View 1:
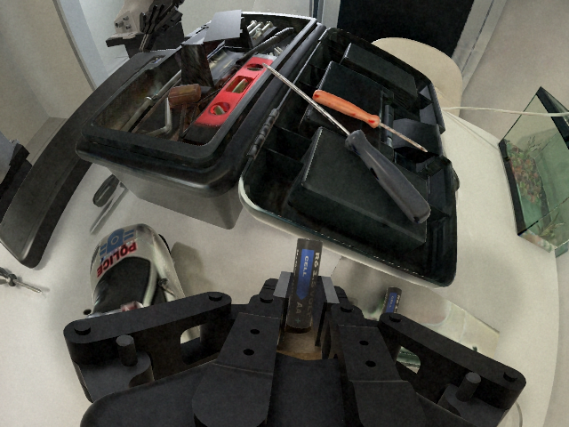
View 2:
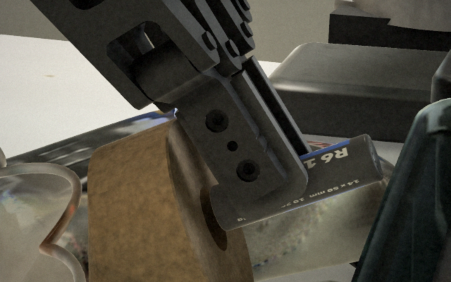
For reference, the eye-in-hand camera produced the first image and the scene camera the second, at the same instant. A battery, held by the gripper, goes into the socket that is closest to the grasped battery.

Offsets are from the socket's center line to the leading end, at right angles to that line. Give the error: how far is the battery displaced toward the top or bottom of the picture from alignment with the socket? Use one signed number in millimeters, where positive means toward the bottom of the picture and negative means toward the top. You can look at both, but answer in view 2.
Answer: -2.3 mm
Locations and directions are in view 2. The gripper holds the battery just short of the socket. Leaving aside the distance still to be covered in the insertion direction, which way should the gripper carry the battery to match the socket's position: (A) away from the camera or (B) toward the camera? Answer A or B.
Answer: A
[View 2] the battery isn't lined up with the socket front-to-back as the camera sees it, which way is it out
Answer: forward, toward the camera
